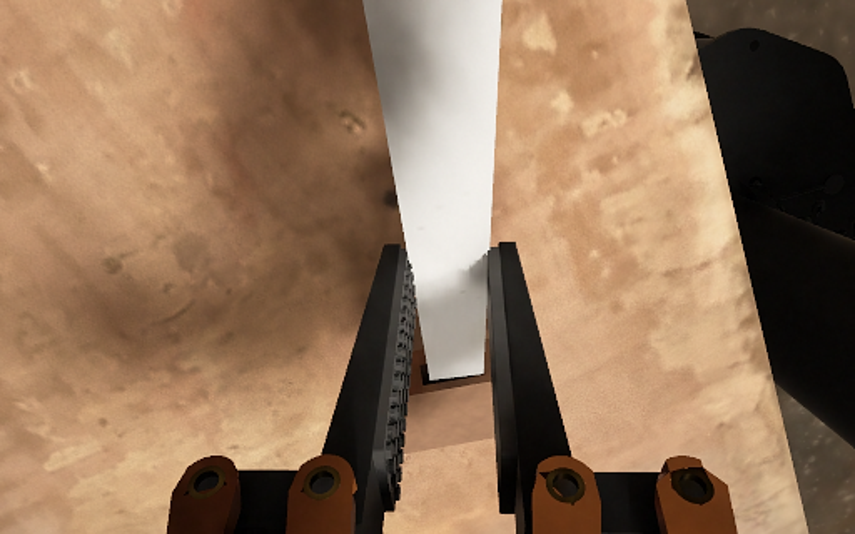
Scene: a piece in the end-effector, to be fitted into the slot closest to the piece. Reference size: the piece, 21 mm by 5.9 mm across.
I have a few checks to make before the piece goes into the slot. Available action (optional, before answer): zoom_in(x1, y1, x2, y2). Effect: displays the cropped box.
zoom_in(340, 180, 590, 430)
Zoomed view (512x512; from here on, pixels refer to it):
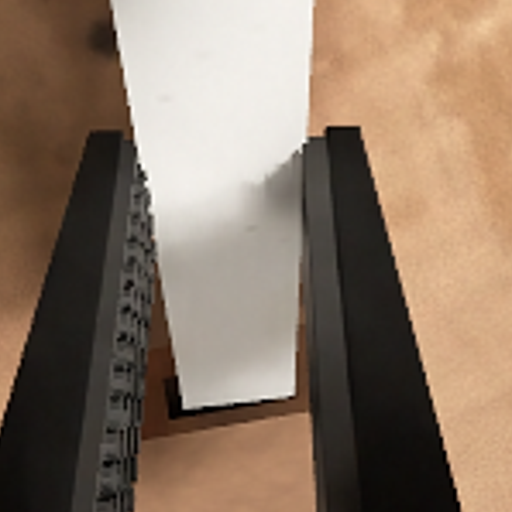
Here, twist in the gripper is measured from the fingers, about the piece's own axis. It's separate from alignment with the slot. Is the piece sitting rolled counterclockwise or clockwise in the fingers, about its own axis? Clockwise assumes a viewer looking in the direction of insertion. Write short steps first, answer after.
Across its leading end, its midline runs from [182, 394] to [291, 381]
Square in the fingers, that would run from [182, 388] to [291, 387]
So it's rolled about 7° counterclockwise
Answer: counterclockwise
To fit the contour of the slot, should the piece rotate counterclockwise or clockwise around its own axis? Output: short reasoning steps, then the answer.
Across its leading end, its midline runs from [182, 394] to [291, 381]
Matched to the slot, that would run from [182, 397] to [290, 378]
So it's rolled about 4° clockwise
Answer: counterclockwise
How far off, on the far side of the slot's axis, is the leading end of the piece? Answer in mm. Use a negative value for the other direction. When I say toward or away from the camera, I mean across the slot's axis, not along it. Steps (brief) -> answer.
Leading end at [236, 388], slot at [229, 388]
Gap along the axis ≈ 3.9 mm
Pushed straight in, it lands at [237, 399]
Its miss has a component of 12.2 px closer to the camera
Scale that way ≈ 4.29 px/mm
Offset = 12.2 / 4.29 = 2.8 mm
Answer: -2.8
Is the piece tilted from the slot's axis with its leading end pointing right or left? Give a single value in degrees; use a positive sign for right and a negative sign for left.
0
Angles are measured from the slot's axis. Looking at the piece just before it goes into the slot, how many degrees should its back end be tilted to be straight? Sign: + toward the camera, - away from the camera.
-13°
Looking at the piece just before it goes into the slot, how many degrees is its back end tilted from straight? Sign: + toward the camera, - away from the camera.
+13°
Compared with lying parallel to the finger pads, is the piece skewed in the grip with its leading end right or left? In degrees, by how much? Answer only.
left, 1°
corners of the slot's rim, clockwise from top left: [162, 378], [286, 356], [297, 397], [169, 420]
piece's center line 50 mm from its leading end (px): [229, 270]
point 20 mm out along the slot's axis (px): [222, 325]
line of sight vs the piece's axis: 21°
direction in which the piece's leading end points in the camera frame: [0.07, 0.52, 0.85]
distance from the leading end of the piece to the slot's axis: 3.2 mm
